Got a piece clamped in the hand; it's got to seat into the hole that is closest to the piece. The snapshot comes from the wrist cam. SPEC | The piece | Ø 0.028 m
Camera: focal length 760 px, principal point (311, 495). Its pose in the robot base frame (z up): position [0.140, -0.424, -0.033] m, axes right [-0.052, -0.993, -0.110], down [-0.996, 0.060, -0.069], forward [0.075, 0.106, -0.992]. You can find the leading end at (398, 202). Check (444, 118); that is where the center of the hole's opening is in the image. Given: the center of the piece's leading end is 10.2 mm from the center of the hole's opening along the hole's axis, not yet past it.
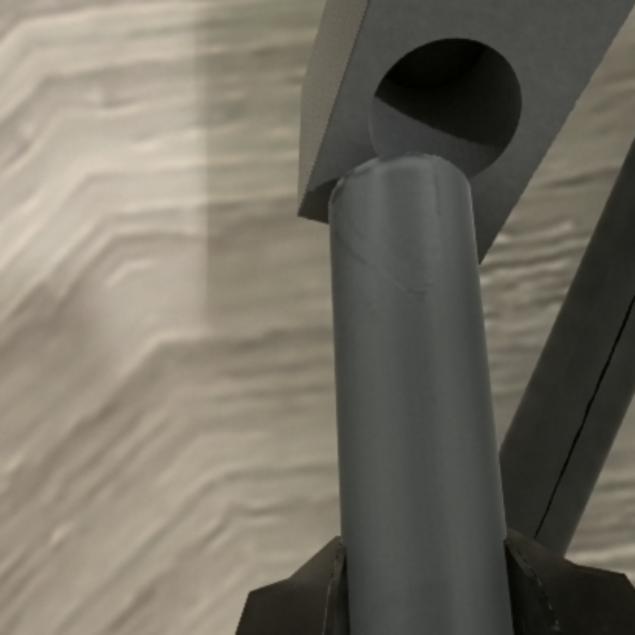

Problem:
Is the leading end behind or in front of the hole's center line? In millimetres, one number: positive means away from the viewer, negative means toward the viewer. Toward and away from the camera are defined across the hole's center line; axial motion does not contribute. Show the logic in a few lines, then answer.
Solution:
Leading end at (398, 202), hole at (444, 118)
Gap along the axis ≈ 10.2 mm
Pushed straight in, it lands at (396, 172)
Its miss has a component of 43.1 px away from the viewer
Scale that way ≈ 4.64 px/mm
Offset = 43.1 / 4.64 = 9.3 mm
Answer: 9.3
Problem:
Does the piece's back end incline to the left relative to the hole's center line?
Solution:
yes
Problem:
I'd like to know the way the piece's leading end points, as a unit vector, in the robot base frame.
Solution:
[0.97, 0.00, -0.23]
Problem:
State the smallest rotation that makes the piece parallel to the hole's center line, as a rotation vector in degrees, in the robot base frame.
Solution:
[0, 17, 0]
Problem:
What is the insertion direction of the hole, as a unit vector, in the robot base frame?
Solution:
[0.86, 0.00, -0.50]
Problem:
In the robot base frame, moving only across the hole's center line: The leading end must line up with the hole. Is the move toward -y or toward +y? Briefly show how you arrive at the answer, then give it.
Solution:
Move to the right ≈ 10.7 mm, along [0.05, -0.99, 0.09]
Move away from the viewer ≈ -9.3 mm, along [-0.50, -0.11, -0.86]
y: 10.7 × -0.99 + -9.3 × -0.11 = -9.6 mm
Answer: -y
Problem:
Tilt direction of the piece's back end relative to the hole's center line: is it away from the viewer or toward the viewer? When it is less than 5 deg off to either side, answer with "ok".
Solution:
away
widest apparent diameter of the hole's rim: 161 px
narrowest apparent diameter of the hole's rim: 139 px
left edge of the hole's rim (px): (369, 134)
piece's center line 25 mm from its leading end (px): (406, 313)
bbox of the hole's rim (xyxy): [369, 38, 521, 185]
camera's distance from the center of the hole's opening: 16.7 cm
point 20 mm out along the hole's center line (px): (454, 178)
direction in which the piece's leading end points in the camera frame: [-0.03, -0.95, 0.30]
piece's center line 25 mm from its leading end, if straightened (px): (406, 286)
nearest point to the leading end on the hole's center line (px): (449, 147)
